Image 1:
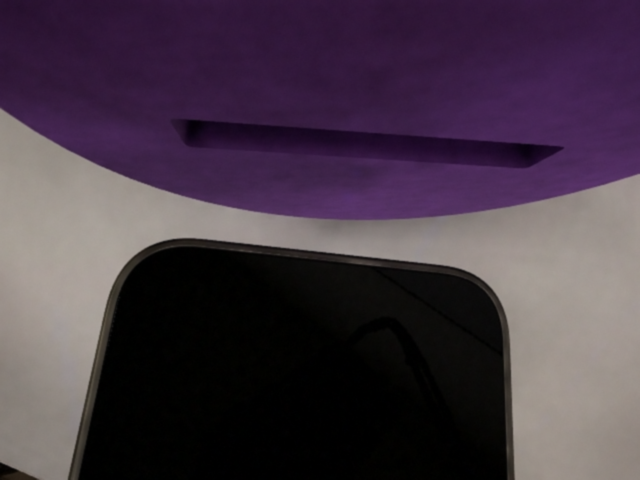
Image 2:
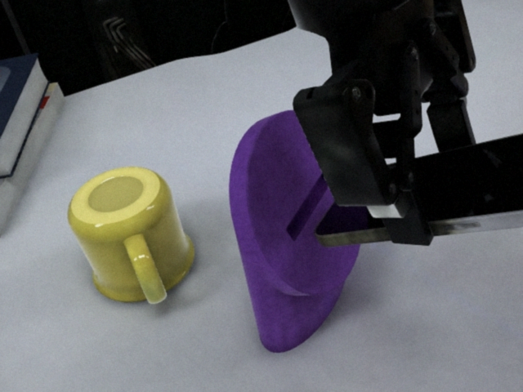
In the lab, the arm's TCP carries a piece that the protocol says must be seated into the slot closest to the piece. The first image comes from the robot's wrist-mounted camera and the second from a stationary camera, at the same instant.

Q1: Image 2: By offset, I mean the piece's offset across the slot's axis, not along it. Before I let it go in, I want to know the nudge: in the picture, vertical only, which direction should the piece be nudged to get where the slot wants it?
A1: Up
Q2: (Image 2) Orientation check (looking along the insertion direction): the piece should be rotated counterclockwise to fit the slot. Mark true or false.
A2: True
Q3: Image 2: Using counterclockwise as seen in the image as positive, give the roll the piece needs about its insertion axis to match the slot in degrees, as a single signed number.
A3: 2
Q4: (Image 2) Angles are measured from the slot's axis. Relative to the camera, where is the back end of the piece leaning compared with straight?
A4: Toward the camera
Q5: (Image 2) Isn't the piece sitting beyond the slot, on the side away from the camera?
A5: No
